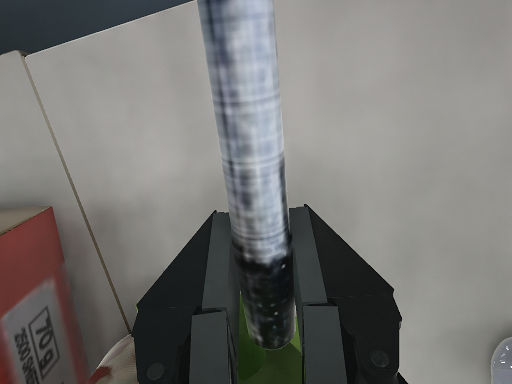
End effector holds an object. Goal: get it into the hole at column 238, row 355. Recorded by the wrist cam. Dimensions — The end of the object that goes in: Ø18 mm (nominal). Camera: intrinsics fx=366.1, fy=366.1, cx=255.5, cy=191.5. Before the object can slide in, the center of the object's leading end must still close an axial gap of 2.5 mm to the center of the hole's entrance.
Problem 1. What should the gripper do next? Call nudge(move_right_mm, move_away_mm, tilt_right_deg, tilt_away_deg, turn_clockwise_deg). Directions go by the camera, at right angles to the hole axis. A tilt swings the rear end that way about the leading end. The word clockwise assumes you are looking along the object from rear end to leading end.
nudge(-13.0, -4.0, -1, -2, 0)
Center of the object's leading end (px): [272, 335]
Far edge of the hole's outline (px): [236, 334]
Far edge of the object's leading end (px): [269, 319]
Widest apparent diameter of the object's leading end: 42 px
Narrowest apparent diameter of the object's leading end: 33 px
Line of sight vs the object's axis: 43 deg
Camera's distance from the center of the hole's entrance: 14.0 cm
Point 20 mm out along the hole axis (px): [230, 314]
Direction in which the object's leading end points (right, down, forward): [0.10, 0.89, 0.44]
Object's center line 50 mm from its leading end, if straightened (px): [258, 216]
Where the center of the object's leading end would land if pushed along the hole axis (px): [273, 340]
